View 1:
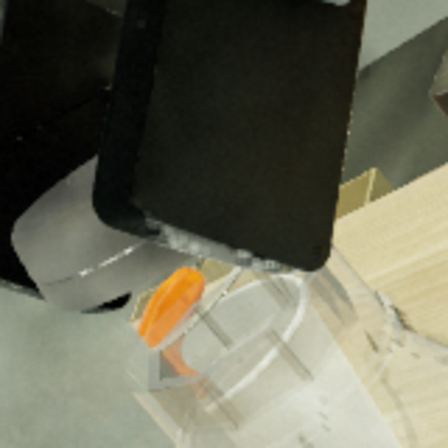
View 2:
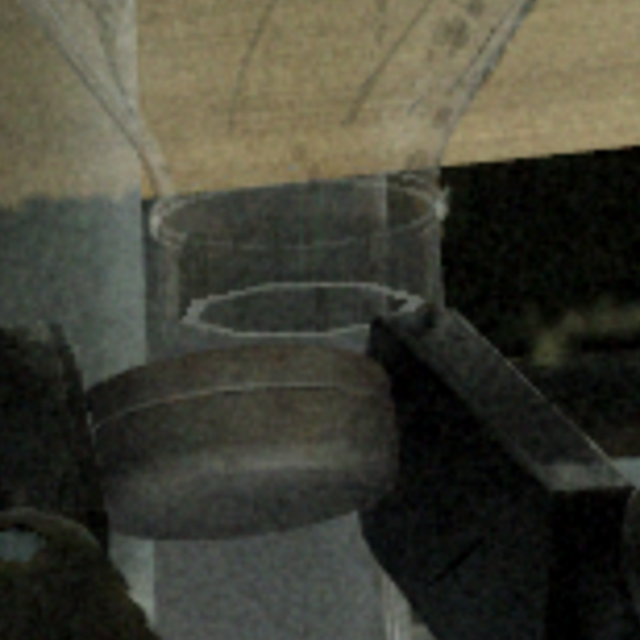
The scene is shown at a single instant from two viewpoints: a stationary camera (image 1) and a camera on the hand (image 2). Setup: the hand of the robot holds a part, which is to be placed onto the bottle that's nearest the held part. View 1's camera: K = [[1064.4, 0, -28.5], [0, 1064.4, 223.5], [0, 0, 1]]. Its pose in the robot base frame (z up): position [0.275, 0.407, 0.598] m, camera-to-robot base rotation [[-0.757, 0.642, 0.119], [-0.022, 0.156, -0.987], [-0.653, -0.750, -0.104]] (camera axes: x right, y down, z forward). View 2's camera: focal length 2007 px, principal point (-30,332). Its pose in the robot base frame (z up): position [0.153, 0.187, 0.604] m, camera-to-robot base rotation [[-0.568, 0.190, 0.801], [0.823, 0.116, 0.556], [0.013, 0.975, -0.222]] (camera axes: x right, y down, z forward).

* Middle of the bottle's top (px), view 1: (227,316)
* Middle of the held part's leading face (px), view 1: (158,241)
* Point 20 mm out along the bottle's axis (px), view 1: (96,161)
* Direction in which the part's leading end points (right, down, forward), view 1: [0.55, 0.83, 0.12]
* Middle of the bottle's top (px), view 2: (300,311)
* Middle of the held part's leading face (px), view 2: (227,395)
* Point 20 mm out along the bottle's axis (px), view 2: (312,543)
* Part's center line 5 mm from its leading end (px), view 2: (234,453)
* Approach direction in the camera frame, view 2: [-0.01, -0.97, 0.22]
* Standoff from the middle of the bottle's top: 0.0082 m
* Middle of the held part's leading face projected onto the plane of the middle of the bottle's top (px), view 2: (223,299)
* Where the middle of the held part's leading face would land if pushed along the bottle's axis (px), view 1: (207,299)
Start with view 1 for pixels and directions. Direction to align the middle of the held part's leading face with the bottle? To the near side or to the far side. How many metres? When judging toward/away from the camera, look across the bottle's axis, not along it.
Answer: 0.0085 m to the near side
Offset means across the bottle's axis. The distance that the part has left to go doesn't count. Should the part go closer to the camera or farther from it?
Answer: Closer
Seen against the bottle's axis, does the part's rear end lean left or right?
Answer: Right
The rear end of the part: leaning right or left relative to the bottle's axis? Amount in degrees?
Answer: 7° right
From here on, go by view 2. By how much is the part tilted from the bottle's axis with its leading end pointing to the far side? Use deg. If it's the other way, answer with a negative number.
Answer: 6
